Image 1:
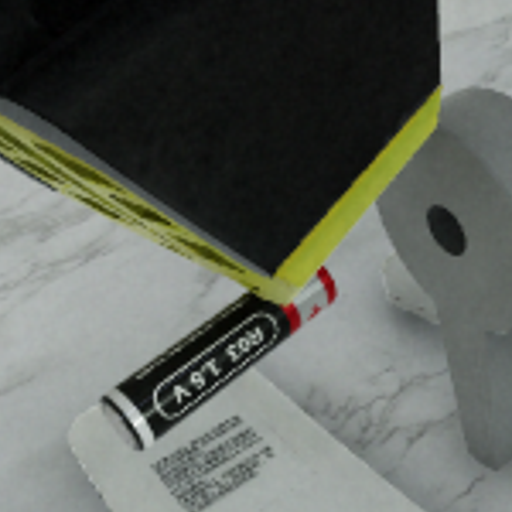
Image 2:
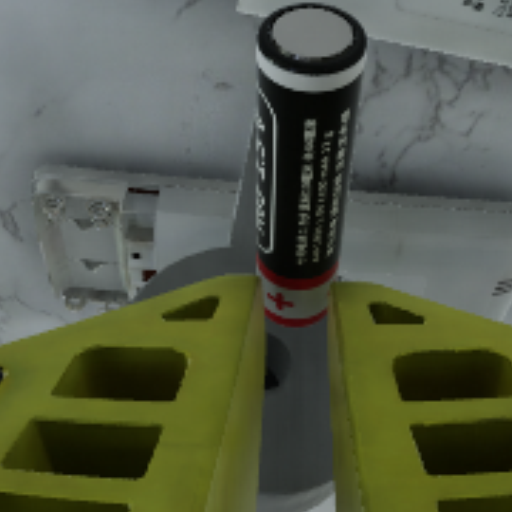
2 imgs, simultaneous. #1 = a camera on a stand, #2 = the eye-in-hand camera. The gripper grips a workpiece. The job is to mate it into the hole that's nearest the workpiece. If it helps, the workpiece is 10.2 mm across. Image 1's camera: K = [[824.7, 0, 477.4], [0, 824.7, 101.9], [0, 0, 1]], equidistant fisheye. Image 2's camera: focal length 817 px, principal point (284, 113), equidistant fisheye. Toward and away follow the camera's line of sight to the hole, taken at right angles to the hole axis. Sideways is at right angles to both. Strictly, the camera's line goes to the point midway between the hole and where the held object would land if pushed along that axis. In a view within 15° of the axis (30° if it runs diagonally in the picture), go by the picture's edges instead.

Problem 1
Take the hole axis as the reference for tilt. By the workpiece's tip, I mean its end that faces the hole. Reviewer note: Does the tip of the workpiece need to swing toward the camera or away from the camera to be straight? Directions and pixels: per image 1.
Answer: The tip needs to swing 8° toward the camera.
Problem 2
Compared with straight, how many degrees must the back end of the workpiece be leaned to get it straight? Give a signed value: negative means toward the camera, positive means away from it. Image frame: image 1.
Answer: +8°
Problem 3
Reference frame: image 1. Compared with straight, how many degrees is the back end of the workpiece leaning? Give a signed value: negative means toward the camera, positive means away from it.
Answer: -8°
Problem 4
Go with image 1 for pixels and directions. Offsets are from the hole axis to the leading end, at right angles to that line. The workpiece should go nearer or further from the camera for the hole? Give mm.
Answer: Further, 3.6 mm.
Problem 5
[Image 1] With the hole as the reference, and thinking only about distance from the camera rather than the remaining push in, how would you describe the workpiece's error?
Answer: Closer to the camera than the target
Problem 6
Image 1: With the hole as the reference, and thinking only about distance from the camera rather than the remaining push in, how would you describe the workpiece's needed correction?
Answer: Further from the camera
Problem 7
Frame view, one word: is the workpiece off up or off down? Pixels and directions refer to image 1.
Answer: up
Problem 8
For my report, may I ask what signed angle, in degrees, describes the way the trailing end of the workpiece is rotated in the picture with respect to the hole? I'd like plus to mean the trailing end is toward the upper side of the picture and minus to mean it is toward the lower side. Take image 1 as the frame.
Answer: -6°
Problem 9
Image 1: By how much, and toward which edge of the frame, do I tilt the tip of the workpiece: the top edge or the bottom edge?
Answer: 6° toward the bottom edge
